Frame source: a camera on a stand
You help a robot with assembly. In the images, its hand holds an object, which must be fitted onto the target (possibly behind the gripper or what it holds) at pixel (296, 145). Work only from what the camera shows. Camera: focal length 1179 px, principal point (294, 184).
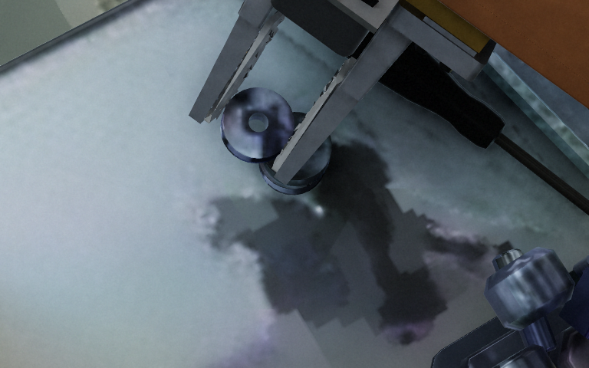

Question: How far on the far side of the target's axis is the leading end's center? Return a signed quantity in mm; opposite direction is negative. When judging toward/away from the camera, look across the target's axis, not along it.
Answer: 4
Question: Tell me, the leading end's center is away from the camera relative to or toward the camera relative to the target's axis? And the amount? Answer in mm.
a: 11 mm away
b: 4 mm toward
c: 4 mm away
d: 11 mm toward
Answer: c
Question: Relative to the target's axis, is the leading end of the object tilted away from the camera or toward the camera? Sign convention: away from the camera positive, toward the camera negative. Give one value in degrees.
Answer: 4
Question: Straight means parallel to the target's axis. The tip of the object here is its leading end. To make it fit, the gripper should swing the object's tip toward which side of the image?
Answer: Right
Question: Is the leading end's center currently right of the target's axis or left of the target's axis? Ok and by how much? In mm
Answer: 13 mm left
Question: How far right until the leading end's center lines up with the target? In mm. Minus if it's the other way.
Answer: 13
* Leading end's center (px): (255, 128)
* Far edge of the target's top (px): (297, 111)
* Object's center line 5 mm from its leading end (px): (257, 125)
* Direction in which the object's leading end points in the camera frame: [-0.13, 0.17, 0.98]
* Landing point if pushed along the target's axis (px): (255, 130)
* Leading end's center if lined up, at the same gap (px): (296, 143)
